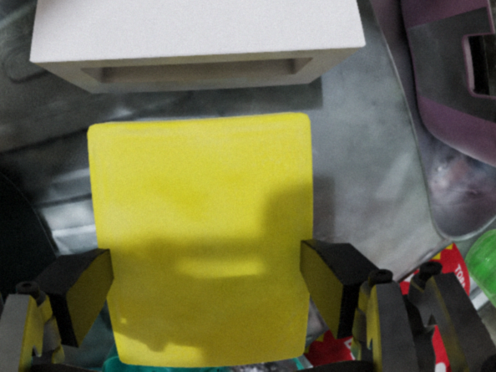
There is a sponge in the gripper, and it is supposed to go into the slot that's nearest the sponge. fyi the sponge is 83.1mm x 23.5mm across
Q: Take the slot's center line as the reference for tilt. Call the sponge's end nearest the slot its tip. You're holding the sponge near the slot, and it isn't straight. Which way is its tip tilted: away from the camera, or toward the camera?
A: toward
